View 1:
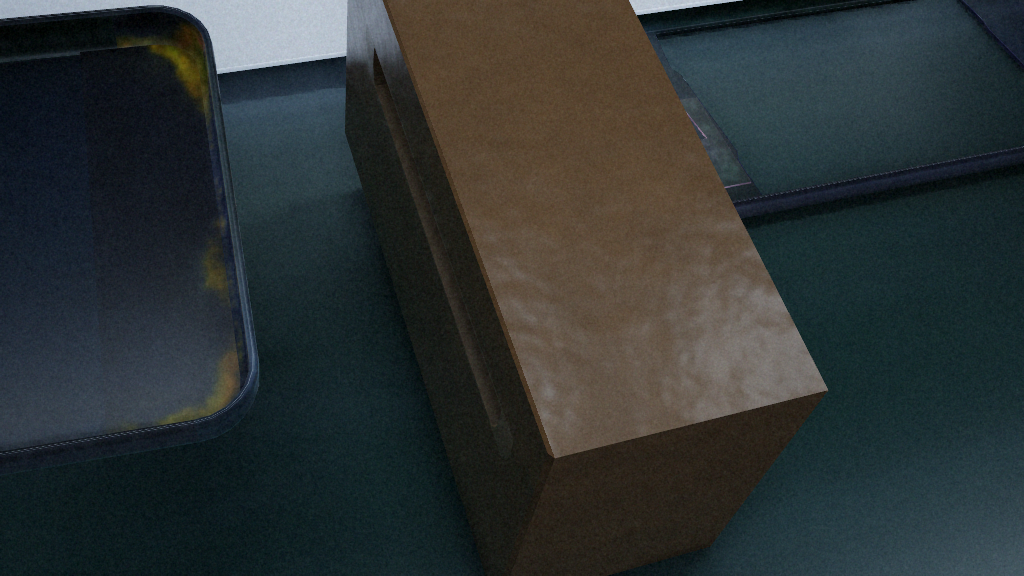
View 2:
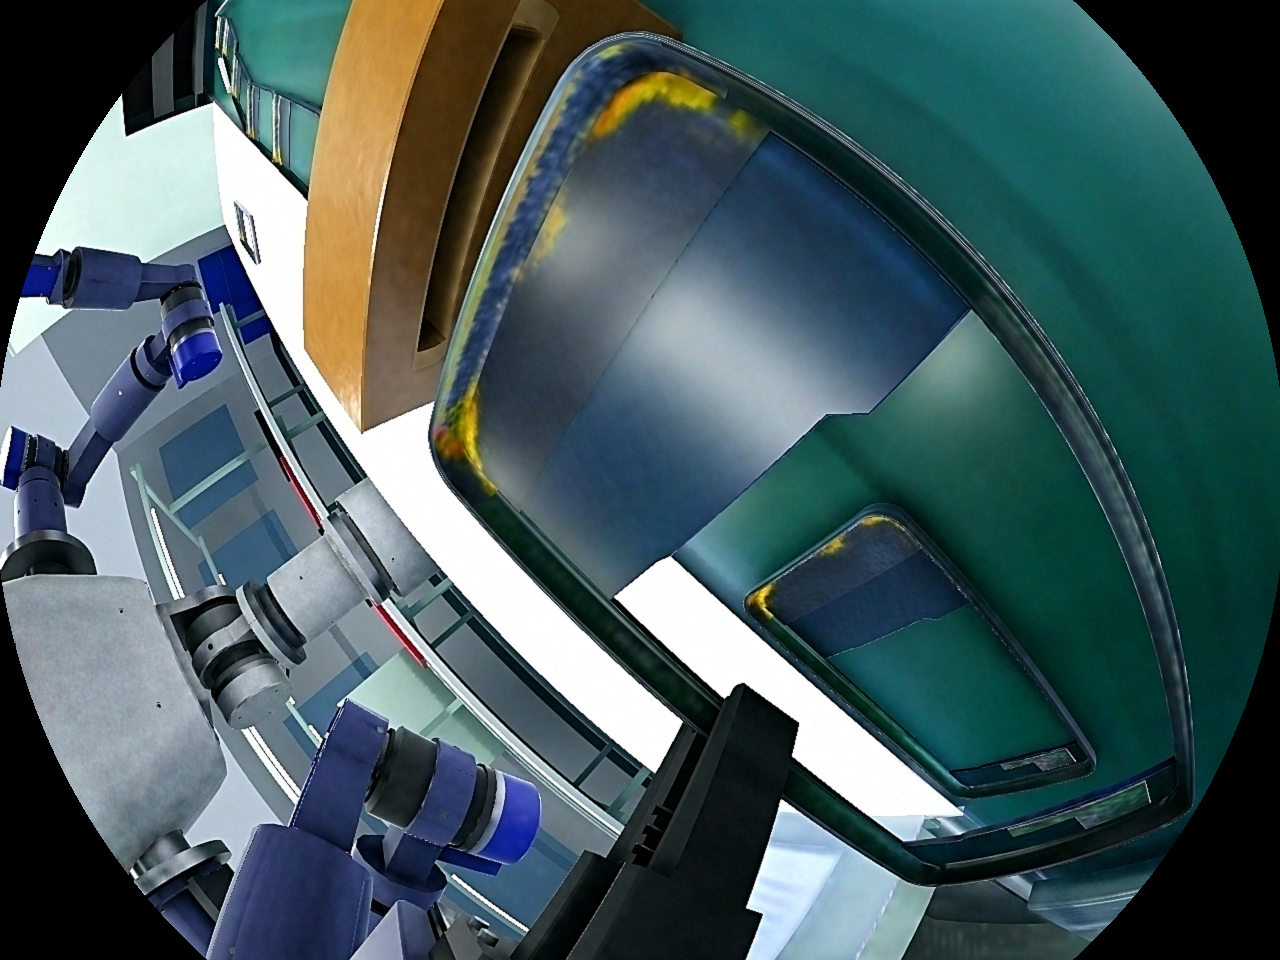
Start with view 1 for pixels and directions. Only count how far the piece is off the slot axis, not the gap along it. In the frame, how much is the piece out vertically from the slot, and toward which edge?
10.0 mm, toward the top edge
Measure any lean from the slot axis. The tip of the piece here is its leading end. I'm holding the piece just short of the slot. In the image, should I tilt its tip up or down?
Up
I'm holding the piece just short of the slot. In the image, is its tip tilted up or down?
Down
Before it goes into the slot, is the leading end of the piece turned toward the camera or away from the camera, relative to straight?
toward
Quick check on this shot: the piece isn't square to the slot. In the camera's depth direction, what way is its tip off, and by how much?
Toward the camera, 4°
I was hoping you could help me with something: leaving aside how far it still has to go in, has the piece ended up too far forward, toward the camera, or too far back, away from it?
forward
